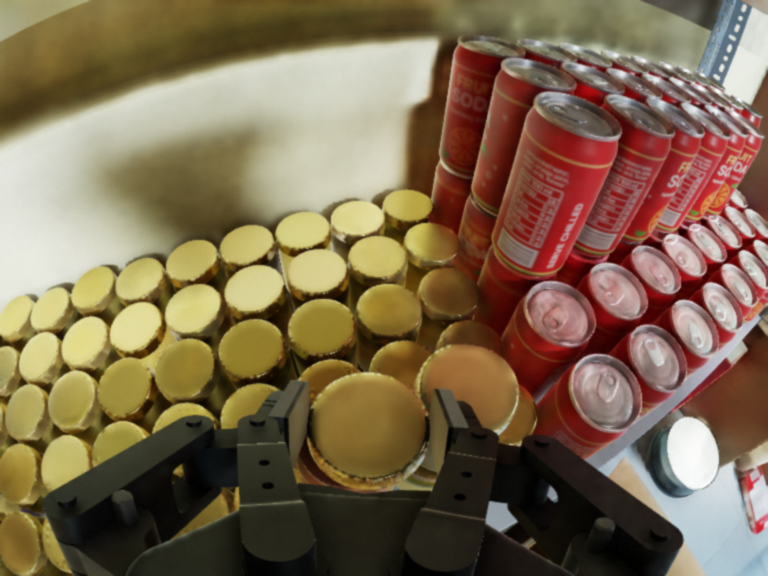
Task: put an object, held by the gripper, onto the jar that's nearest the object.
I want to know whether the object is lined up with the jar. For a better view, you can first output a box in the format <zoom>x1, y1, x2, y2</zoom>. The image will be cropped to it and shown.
<zoom>280, 336, 520, 576</zoom>
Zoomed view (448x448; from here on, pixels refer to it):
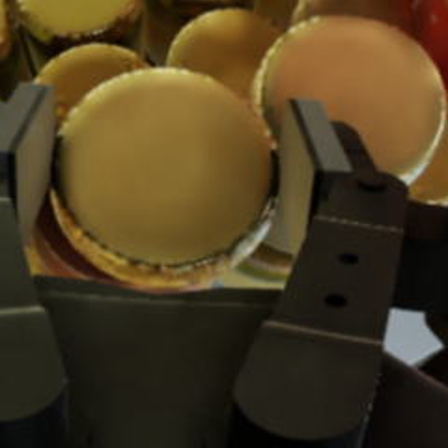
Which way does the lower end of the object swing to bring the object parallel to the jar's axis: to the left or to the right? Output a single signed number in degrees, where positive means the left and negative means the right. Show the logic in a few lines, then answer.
Lower end at (164, 181)
10 mm back along its center line: (165, 162)
If it were straight, that would be at (165, 167)
The difference has a component of 0.9 px to the right
At about 4.7 px/mm, that's 0.9 / 4.7 = 0.2 mm
Its upper end leans asin(0.2 / 10) = 1° that way, so its lower end points to the left
Answer: -1
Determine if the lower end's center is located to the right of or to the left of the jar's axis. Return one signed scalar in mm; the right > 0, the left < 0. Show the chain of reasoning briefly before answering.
Lower end at (164, 181), jar at (120, 186)
Gap along the axis ≈ 4.6 mm
Pushed straight on, it lands at (164, 187)
Its miss has a component of 43.5 px to the right
Scale that way ≈ 4.34 px/mm
Offset = 43.5 / 4.34 = 10.0 mm
Answer: 10.0
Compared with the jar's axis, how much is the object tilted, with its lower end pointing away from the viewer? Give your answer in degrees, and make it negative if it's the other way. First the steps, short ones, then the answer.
If it were straight, the object would be seen about 18° from end-on
It's seen about 24° from end-on
Its upper end leans 24 - 18 = 6° away from the viewer, so its lower end points toward the viewer
Answer: -6
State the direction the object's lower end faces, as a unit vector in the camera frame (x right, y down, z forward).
[-0.06, 0.71, 0.70]
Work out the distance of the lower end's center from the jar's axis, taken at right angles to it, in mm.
10.0 mm
